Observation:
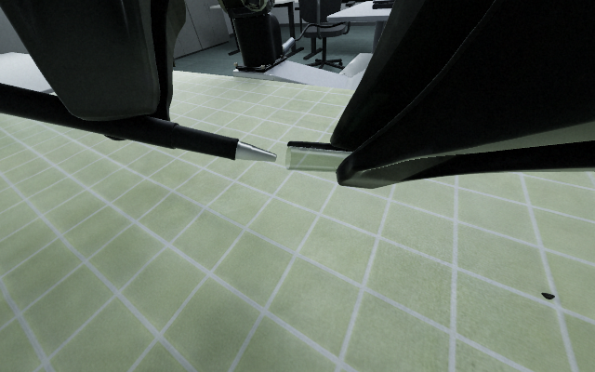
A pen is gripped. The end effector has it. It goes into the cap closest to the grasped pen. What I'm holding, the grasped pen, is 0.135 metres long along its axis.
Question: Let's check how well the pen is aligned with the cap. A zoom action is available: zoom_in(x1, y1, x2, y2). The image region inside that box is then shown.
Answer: zoom_in(190, 90, 320, 220)
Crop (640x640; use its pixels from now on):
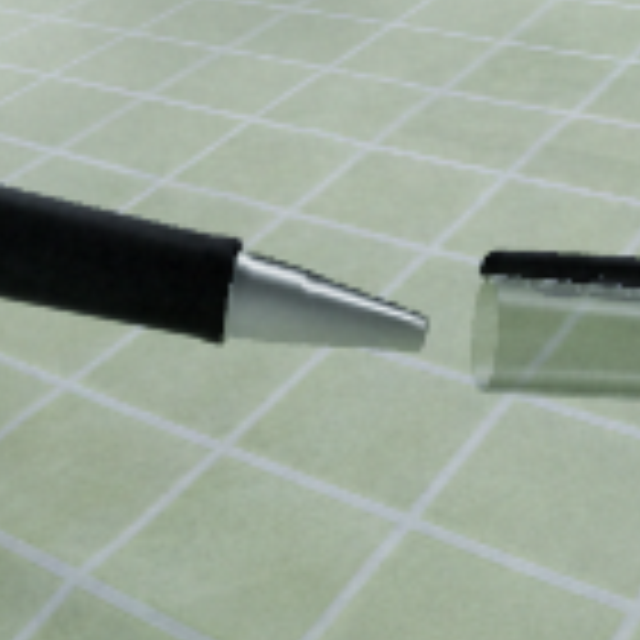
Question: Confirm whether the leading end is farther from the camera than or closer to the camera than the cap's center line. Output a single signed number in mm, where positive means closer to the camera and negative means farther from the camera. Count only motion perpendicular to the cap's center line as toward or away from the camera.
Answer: -0.2
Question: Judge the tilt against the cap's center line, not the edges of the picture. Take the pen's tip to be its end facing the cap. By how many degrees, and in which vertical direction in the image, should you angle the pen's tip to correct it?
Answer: 8° up
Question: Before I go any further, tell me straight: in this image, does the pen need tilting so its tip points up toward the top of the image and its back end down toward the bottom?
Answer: Yes
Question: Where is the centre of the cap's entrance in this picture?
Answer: (484, 334)
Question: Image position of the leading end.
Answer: (425, 334)
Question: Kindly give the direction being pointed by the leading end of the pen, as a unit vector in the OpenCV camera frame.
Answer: [0.95, 0.18, 0.24]
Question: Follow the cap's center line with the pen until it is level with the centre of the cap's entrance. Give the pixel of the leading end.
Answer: (483, 338)
